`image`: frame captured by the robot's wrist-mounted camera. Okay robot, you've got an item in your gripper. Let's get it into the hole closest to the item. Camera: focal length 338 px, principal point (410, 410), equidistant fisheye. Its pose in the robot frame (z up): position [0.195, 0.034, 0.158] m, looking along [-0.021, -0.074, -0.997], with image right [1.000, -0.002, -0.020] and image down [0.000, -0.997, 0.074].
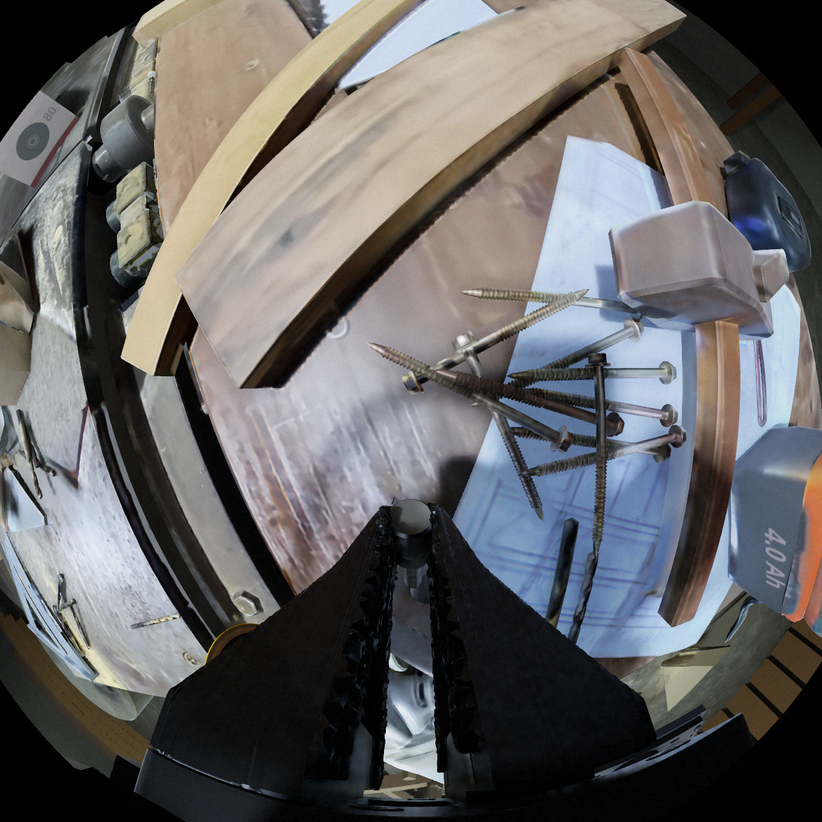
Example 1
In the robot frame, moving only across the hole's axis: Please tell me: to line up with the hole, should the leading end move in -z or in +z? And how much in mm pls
+z, 1.5 mm

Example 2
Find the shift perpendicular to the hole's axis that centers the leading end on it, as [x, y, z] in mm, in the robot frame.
[5.7, -0.6, 1.5]

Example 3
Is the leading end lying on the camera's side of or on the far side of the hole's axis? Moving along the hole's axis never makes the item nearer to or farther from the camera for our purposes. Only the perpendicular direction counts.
far side

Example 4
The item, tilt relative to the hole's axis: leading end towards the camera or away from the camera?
away

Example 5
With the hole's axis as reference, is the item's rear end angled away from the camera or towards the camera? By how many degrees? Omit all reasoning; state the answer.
towards, 12 degrees

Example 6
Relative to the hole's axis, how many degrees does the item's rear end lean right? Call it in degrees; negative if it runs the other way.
0

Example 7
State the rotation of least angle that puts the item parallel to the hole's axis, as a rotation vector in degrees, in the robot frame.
[-12, 0, 0]
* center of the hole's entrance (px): (428, 589)
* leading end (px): (412, 581)
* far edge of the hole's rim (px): (428, 574)
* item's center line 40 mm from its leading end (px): (410, 529)
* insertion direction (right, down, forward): [0.01, 0.89, 0.46]
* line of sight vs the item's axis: 21 degrees
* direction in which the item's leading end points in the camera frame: [0.02, 0.77, 0.64]
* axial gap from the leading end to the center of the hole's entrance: 2.7 mm
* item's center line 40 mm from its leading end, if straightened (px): (412, 506)
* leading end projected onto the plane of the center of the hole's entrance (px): (412, 585)
